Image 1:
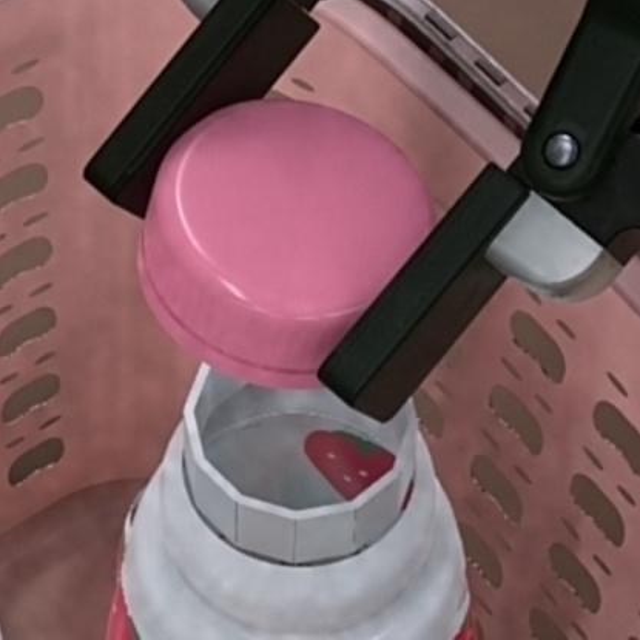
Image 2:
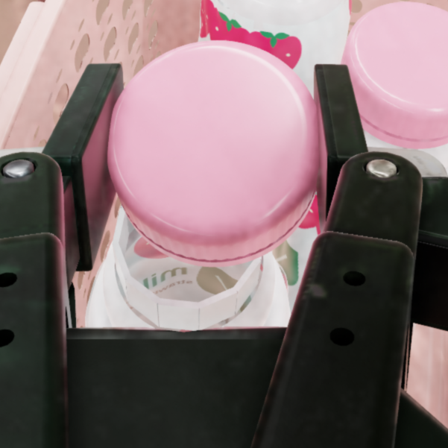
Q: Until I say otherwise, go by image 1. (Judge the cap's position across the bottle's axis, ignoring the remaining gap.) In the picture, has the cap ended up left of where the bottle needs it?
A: Yes
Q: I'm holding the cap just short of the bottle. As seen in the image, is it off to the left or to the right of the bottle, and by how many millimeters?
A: To the left, 4 mm
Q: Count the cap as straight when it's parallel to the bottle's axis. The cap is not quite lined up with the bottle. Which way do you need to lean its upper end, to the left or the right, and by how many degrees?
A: To the left, 9°
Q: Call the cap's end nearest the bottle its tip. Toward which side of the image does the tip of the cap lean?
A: Left
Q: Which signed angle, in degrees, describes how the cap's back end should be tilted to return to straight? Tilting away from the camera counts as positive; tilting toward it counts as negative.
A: -5°
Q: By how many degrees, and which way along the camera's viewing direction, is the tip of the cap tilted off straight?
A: 5° toward the camera
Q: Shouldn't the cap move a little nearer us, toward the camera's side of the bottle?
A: Yes
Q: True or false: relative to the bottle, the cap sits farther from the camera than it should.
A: True
